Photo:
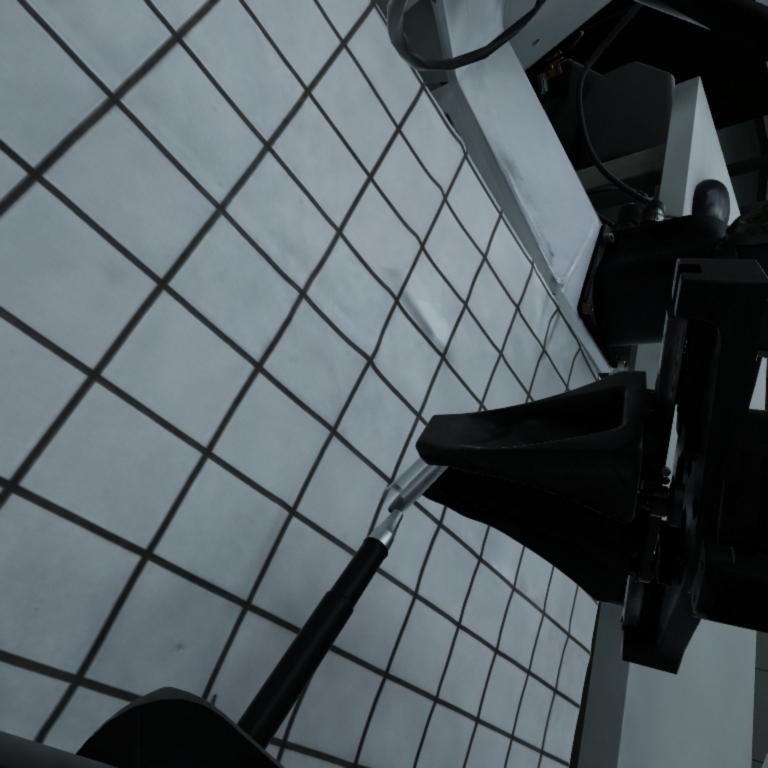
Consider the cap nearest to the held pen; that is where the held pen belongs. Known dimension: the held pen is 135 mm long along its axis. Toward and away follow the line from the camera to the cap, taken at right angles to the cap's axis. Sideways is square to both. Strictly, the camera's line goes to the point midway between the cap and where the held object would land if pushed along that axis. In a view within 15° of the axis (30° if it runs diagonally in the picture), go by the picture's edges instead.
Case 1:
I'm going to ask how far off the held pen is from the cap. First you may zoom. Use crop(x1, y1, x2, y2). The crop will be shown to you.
crop(330, 460, 450, 580)
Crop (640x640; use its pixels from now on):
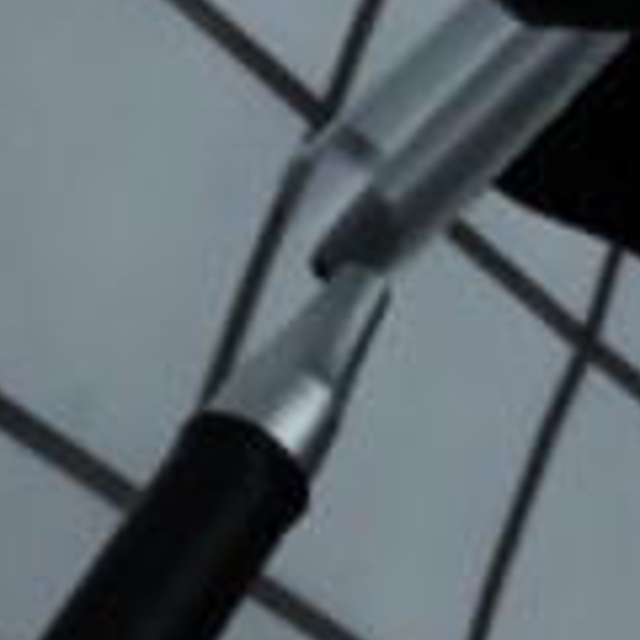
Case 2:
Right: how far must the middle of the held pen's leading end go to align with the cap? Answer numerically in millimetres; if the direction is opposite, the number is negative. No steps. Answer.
-3.7
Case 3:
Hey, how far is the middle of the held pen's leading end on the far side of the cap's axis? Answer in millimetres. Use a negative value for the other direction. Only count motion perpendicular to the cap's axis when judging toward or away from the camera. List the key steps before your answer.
Leading end at (366, 282), cap at (341, 221)
Gap along the axis ≈ 1.0 mm
Pushed straight in, it lands at (375, 272)
Its miss has a component of 11.1 px away from the camera
Scale that way ≈ 9.68 px/mm
Offset = 11.1 / 9.68 = 1.1 mm
=> 1.1
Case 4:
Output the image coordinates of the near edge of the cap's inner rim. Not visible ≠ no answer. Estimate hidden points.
(372, 188)
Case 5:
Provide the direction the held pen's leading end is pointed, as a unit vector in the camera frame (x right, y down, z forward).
[0.47, -0.52, 0.71]
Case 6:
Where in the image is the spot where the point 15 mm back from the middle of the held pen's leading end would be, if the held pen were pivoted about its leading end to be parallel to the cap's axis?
(219, 433)
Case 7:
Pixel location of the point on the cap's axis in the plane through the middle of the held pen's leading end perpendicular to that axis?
(332, 230)
